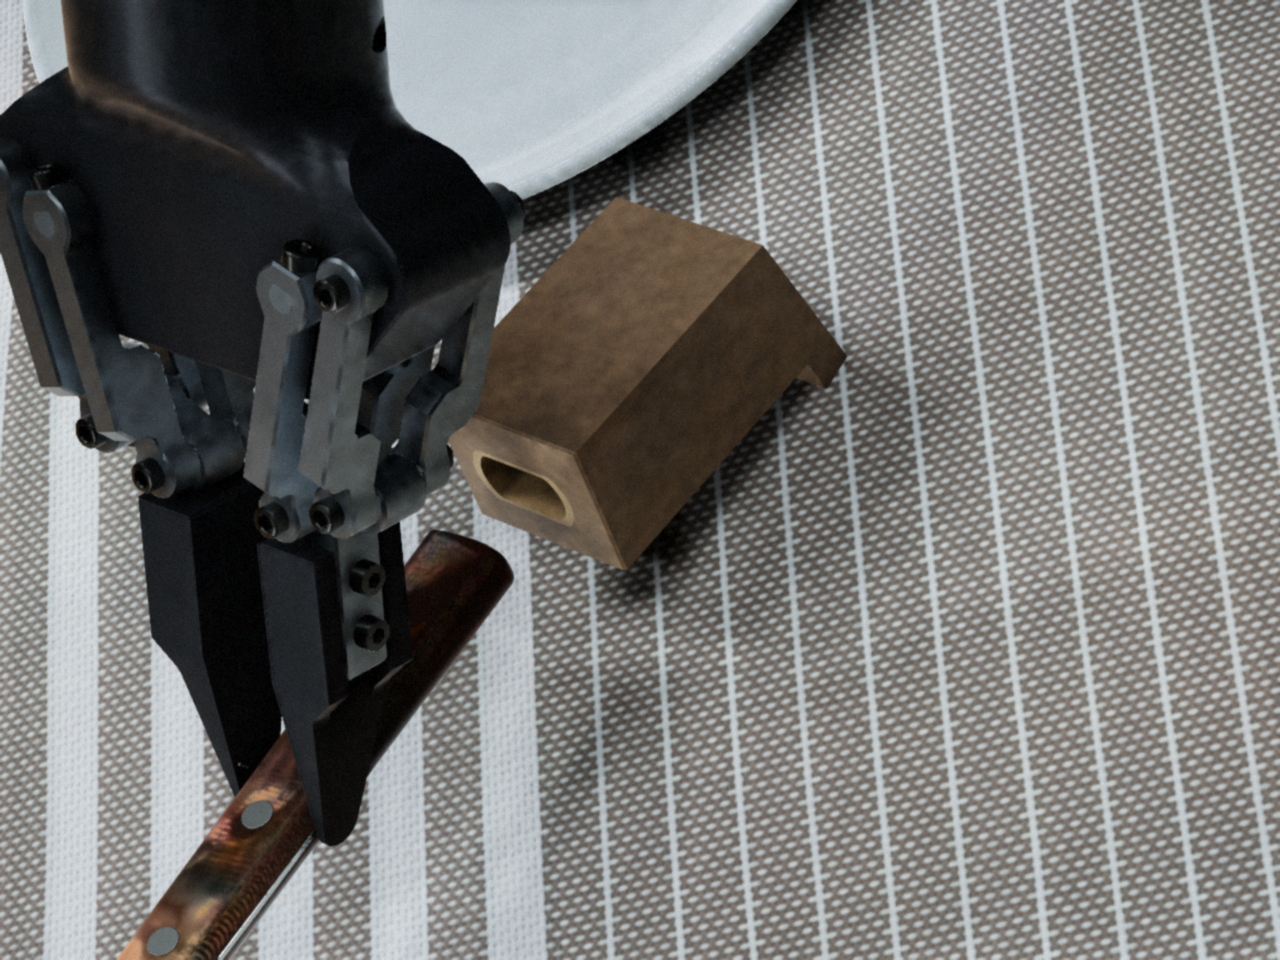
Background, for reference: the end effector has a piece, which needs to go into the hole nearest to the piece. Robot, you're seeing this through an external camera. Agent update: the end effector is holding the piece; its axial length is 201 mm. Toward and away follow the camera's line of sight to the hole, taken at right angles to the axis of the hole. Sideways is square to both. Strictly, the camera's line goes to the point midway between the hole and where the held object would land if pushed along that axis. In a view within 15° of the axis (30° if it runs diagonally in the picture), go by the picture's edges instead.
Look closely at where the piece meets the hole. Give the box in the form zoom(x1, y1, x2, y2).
zoom(380, 410, 630, 660)
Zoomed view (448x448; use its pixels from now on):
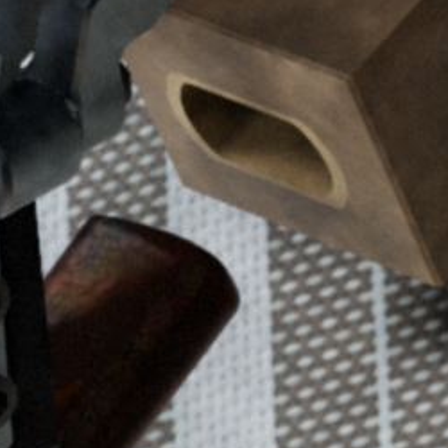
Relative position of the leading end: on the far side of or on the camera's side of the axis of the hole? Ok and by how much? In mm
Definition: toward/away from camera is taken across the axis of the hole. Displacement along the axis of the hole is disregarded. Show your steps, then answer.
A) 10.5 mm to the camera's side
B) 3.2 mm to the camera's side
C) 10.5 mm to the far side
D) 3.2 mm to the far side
Leading end at (176, 246), hole at (256, 140)
Gap along the axis ≈ 9.3 mm
Pushed straight in, it lands at (235, 180)
Its miss has a component of 44.1 px away from the camera
Scale that way ≈ 4.2 px/mm
Offset = 44.1 / 4.2 = 10.5 mm
Answer: C
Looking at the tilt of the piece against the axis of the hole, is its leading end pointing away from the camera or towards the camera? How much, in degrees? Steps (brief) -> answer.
Leading end at (176, 246)
10 mm back along its center line: (118, 324)
If it were straight, that would be at (111, 317)
The difference has a component of 0.6 px away from the camera
At about 3.97 px/mm, that's 0.6 / 3.97 = 0.2 mm
Its back end leans asin(0.2 / 10) = 1° that way, so its leading end points towards the camera
Answer: 1° towards
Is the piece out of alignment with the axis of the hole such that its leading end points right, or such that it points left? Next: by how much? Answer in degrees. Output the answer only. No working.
5° left
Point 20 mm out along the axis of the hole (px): (126, 283)
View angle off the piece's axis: 68°
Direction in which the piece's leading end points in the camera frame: [0.54, -0.74, 0.41]
